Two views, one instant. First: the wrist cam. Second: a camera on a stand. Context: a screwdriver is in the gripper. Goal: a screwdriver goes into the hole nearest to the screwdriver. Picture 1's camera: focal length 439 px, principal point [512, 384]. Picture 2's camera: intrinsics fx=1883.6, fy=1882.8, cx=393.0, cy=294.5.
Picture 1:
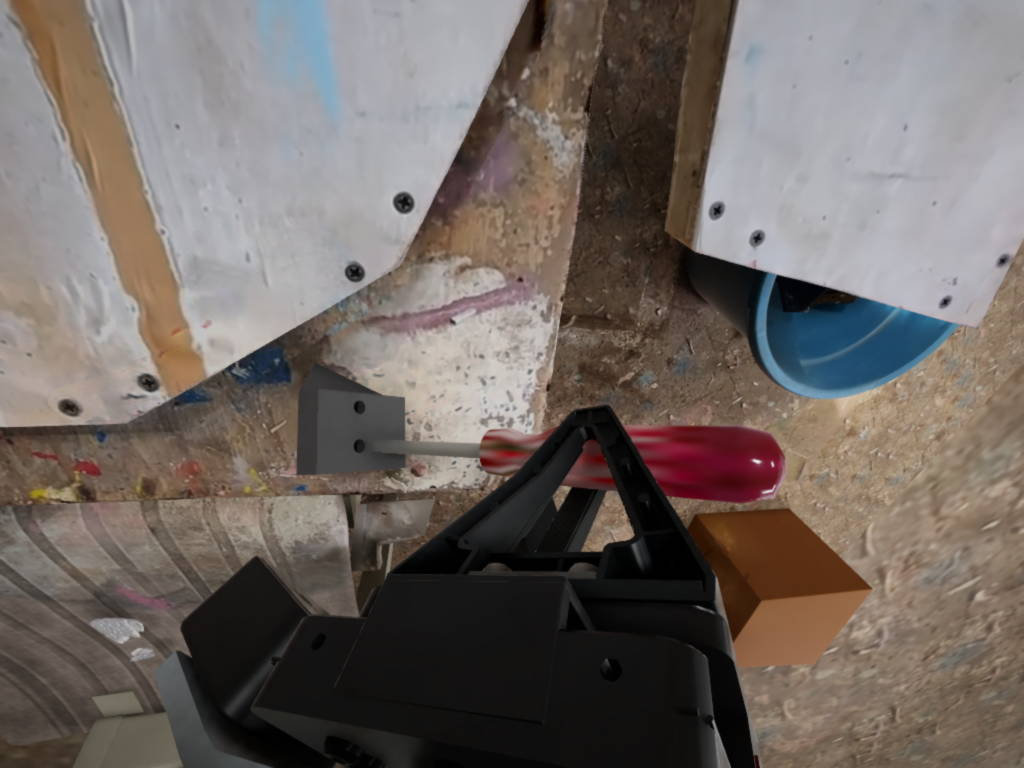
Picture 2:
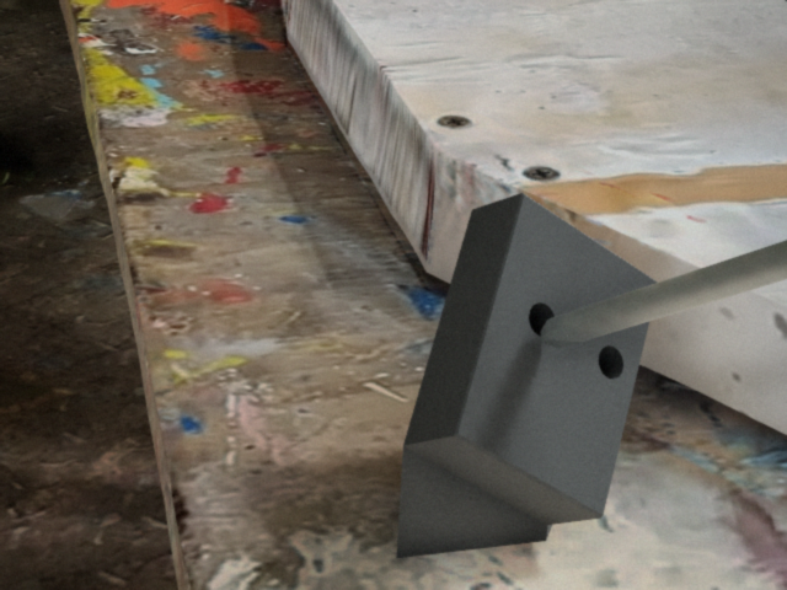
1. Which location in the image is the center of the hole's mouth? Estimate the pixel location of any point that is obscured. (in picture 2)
[542, 319]
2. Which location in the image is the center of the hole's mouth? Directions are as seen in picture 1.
[359, 446]
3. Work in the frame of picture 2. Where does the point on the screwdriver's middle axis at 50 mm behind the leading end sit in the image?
[724, 279]
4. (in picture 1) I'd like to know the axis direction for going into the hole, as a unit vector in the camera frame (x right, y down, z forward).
[-0.83, 0.12, 0.54]
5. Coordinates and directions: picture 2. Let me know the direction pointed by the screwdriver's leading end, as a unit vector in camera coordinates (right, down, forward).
[-0.54, 0.21, 0.82]
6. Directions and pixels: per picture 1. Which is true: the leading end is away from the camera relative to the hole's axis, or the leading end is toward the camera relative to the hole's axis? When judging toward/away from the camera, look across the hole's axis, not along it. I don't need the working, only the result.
Away
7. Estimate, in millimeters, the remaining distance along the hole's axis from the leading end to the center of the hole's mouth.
1.5 mm
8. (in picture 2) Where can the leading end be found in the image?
[543, 337]
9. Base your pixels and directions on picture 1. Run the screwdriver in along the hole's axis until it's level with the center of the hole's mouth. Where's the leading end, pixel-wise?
[366, 445]
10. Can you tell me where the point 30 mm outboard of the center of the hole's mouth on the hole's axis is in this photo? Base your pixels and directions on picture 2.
[654, 291]
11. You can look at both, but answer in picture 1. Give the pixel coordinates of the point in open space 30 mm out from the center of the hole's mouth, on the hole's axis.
[403, 443]
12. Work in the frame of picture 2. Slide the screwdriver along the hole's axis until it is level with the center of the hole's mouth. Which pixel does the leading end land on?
[538, 338]
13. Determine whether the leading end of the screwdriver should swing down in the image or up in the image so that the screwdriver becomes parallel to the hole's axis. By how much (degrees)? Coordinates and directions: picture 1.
Down, 4.5°
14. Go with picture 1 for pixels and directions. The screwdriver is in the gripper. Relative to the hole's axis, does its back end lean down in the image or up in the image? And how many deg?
Down, 4.5°
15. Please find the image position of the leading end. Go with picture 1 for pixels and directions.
[368, 445]
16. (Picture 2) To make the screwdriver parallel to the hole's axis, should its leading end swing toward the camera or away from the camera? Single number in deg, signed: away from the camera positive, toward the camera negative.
-3.8
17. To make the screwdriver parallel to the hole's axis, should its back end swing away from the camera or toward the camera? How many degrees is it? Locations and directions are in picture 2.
Away, 3.8°
